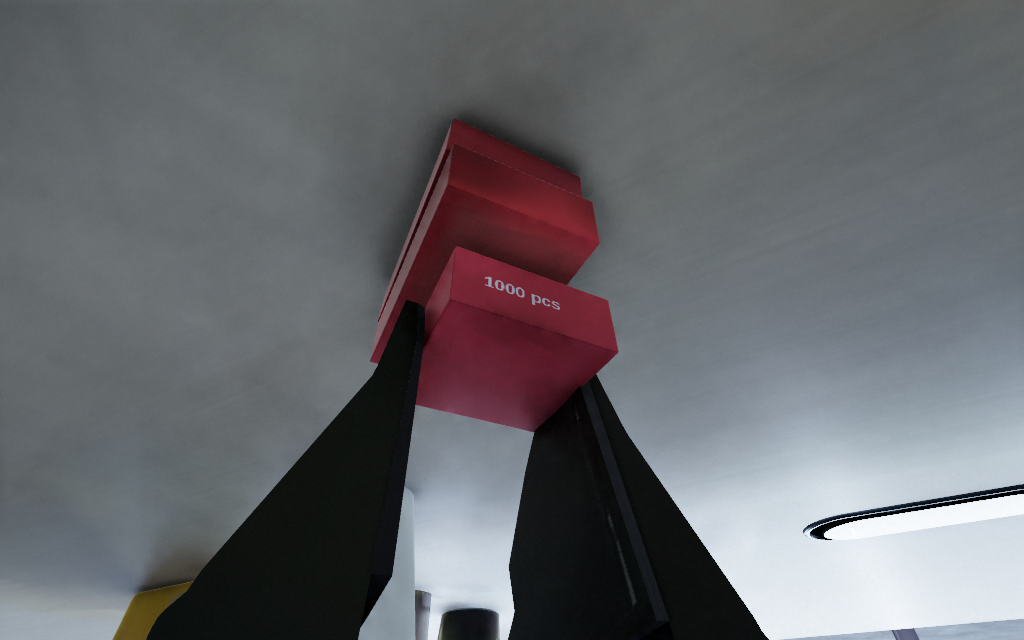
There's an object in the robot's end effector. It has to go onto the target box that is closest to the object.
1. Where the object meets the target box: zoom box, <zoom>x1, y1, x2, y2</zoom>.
<zoom>250, 0, 860, 610</zoom>
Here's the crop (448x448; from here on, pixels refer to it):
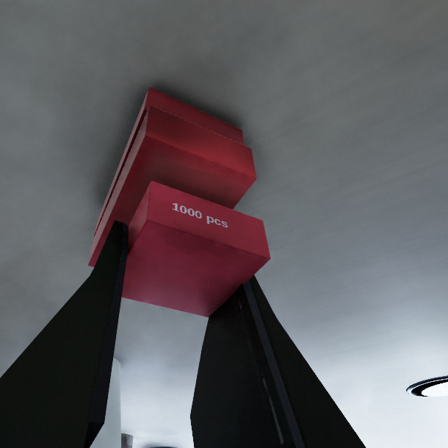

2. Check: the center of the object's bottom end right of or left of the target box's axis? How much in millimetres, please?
Right, 8 mm

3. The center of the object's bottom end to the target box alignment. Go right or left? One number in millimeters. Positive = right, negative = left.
-8

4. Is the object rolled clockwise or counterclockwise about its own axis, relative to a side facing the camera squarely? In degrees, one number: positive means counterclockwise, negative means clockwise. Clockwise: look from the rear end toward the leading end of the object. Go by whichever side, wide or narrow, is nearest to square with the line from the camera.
-25

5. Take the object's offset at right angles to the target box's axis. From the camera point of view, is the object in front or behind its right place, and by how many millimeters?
In front, 4 mm

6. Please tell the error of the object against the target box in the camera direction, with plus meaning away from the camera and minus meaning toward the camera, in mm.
-4 mm

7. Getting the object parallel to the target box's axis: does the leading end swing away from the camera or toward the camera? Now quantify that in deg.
0°

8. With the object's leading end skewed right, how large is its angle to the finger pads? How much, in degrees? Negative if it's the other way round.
1
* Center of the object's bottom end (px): x=183, y=239
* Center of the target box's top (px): x=161, y=228
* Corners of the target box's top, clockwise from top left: x=145, y=133, x=257, y=179, x=171, y=287, x=87, y=266
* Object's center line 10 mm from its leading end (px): x=183, y=261
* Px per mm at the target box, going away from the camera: 1.8
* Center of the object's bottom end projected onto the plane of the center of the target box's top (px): x=183, y=221
